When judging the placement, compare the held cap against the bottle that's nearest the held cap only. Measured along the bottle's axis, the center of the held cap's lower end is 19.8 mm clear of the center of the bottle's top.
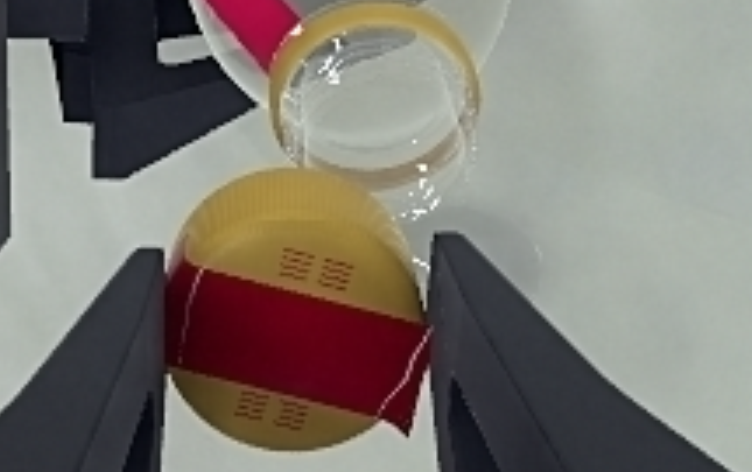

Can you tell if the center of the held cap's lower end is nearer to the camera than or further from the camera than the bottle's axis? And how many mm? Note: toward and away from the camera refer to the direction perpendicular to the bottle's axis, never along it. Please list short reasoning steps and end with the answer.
Leading end at [290, 282], bottle at [385, 157]
Gap along the axis ≈ 19.8 mm
Pushed straight on, it lands at [286, 179]
Its miss has a component of 13.3 px further from the camera
Scale that way ≈ 5.87 px/mm
Offset = 13.3 / 5.87 = 2.3 mm
Final answer: Further, 2.3 mm

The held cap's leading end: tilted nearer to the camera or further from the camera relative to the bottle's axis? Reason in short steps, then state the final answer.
If it were straight, the held cap would be seen about 44° from end-on
It's seen about 28° from end-on
Its rear end leans 44 - 28 = 16° nearer to the camera, so its leading end points further from the camera
Final answer: Further

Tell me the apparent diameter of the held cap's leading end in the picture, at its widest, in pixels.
246 px

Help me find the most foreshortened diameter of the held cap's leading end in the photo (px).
224 px

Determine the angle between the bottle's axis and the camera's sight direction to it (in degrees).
37°
